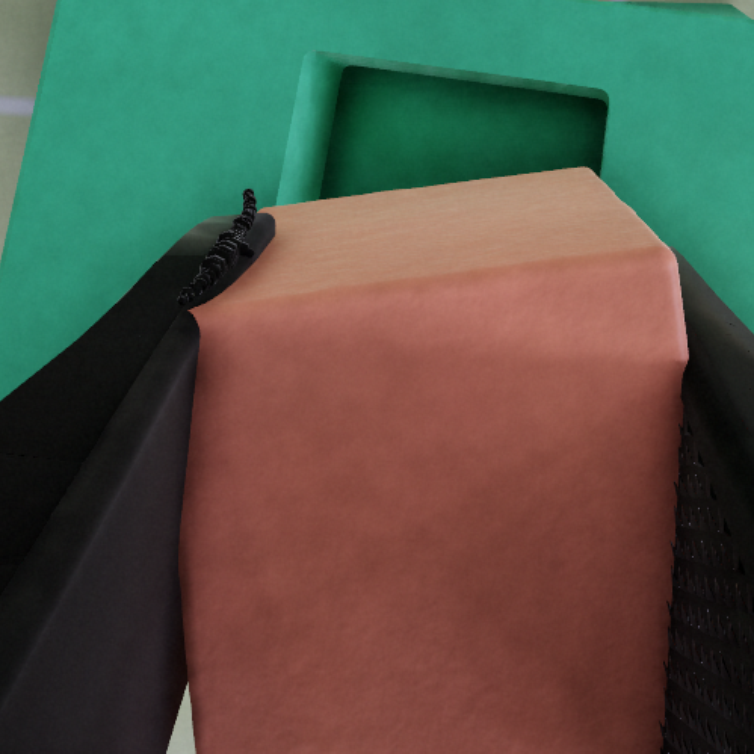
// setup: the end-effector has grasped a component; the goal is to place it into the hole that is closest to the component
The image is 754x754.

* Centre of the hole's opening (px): (427, 231)
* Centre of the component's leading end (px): (444, 362)
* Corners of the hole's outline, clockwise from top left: (301, 46), (612, 90), (569, 440), (245, 370)
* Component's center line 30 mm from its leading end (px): (445, 524)
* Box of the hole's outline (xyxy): [245, 46, 612, 440]
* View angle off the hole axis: 11°
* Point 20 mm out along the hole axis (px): (390, 246)
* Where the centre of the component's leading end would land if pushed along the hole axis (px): (458, 345)
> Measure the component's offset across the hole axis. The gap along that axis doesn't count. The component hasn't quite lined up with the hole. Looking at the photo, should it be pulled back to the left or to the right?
It should be pulled back to the left.
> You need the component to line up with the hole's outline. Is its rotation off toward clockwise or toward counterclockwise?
It's off toward counterclockwise.
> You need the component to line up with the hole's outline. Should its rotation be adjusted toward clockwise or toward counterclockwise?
It should be adjusted toward clockwise.
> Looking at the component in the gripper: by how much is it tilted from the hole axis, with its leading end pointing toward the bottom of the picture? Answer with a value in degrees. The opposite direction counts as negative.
-9
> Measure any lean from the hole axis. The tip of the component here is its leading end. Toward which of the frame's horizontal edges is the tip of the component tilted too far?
Toward the top edge
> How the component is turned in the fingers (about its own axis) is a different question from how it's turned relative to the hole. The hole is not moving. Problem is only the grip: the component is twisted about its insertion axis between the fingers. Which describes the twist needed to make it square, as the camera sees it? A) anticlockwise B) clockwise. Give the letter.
B
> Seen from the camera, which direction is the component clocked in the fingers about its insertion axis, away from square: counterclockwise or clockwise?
counterclockwise
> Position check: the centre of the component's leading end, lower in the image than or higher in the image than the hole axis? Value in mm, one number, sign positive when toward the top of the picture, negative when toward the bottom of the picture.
-12.0
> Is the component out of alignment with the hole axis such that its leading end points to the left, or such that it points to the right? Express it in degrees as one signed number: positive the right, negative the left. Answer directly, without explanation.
-9
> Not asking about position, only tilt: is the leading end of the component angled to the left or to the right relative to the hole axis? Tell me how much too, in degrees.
Left, 9°
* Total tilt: 12°
